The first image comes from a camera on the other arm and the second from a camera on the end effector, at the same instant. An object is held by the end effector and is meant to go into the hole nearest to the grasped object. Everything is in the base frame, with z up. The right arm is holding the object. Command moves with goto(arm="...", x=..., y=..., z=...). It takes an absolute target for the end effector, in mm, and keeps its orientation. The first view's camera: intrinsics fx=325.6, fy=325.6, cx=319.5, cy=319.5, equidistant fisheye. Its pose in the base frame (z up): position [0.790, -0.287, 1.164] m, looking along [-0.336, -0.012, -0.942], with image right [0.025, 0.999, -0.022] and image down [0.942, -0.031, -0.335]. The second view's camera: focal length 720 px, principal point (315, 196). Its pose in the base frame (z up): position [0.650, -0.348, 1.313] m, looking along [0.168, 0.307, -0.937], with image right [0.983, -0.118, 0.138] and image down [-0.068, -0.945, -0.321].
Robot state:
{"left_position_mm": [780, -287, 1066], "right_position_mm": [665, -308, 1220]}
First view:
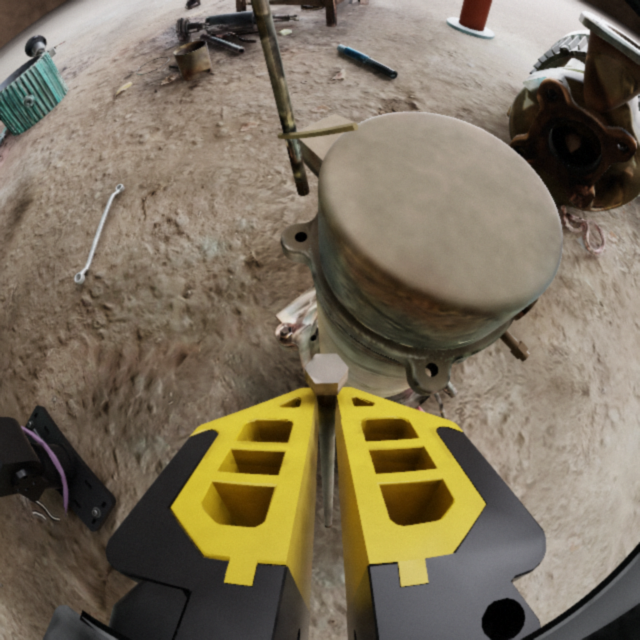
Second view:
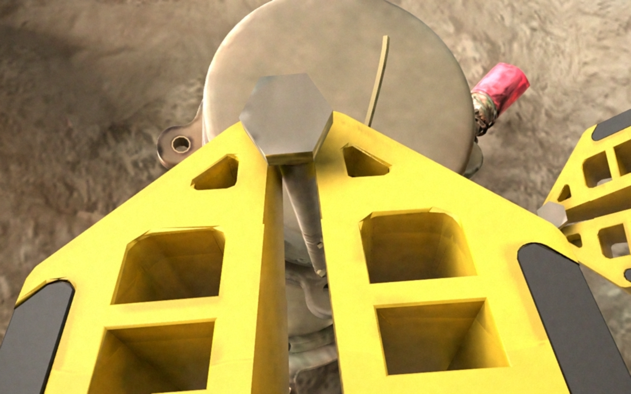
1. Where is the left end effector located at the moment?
[780, -287, 1066]

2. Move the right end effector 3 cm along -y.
goto(arm="right", x=665, y=-338, z=1220)

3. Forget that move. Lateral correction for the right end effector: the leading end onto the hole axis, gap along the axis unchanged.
goto(arm="right", x=671, y=-311, z=1220)
